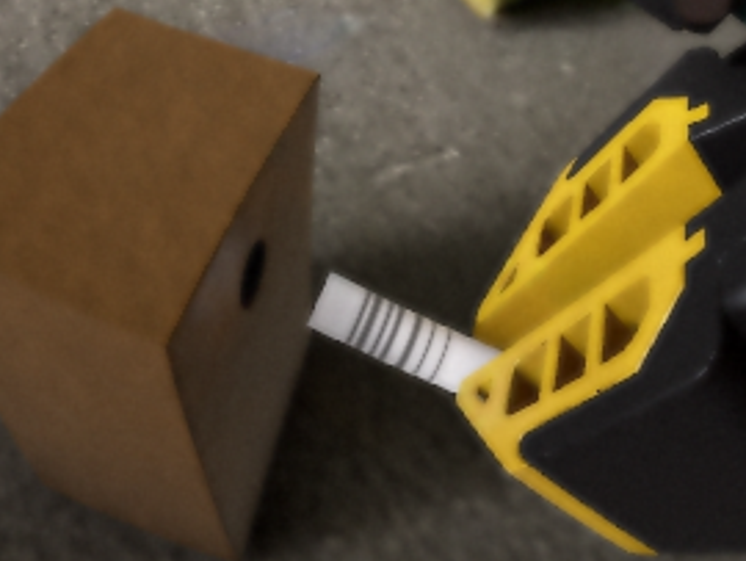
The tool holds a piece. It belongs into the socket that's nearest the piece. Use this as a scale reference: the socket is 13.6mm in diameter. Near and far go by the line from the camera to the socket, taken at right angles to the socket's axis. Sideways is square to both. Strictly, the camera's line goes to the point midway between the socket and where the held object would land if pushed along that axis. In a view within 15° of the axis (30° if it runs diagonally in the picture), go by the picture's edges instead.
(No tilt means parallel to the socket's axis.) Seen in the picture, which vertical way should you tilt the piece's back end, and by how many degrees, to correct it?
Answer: Up, 11°
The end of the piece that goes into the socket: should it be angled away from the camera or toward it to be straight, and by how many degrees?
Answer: Away from the camera, 10°
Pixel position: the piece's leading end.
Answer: (319, 298)
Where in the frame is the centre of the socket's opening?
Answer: (253, 274)
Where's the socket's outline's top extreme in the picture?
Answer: (262, 238)
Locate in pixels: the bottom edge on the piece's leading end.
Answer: (307, 324)
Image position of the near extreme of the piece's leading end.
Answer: (318, 299)
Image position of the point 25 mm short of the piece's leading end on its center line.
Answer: (443, 357)
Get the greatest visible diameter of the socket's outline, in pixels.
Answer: 74 px
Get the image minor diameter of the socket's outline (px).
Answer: 19 px
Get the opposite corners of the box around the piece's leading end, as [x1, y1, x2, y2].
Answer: [307, 271, 331, 324]
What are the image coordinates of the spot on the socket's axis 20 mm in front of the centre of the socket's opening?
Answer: (356, 306)
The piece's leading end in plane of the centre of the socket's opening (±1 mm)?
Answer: no
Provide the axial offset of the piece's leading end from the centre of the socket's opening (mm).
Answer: 13.0 mm
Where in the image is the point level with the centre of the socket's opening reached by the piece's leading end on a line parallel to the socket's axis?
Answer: (253, 277)
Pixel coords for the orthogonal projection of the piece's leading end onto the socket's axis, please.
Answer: (319, 295)
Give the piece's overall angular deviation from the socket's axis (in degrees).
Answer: 14°
